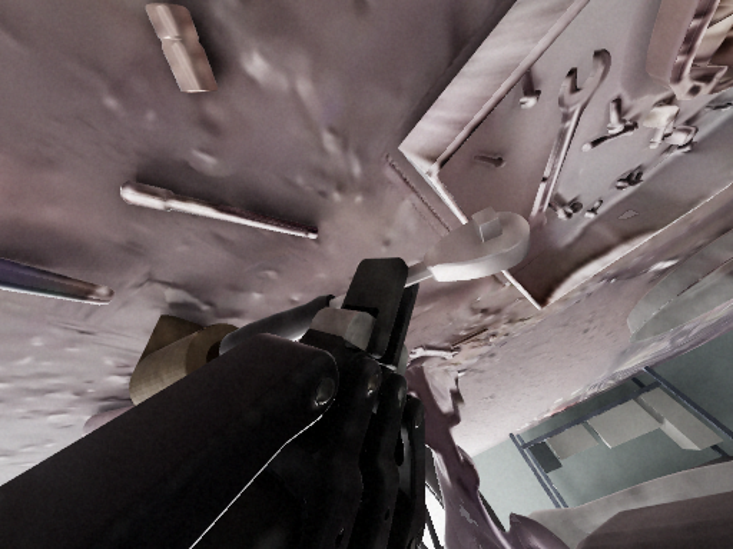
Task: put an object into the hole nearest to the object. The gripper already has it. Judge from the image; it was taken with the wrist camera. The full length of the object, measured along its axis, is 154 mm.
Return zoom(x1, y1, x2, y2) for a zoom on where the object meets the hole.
zoom(130, 220, 380, 470)
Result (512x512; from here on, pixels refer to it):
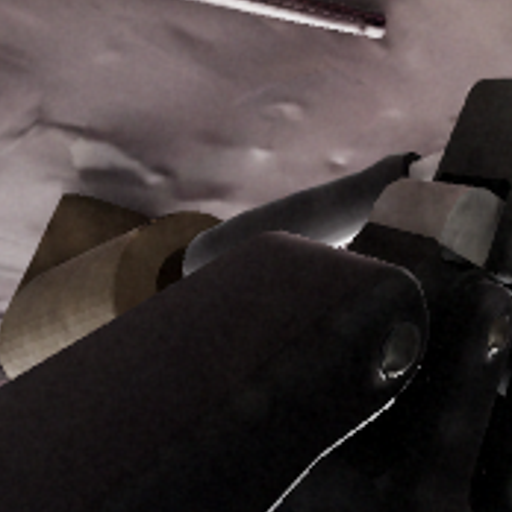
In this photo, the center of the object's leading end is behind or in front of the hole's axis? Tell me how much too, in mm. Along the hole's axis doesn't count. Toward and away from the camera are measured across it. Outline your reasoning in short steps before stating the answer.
Leading end at (199, 267), hole at (194, 281)
Gap along the axis ≈ 15.4 mm
Pushed straight in, it lands at (164, 281)
Its miss has a component of 28.8 px toward the viewer
Scale that way ≈ 3.51 px/mm
Offset = 28.8 / 3.51 = 8.2 mm
Final answer: In front, 8.2 mm
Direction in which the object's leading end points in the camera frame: [-0.86, 0.38, 0.34]
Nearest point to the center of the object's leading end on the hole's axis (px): (228, 268)
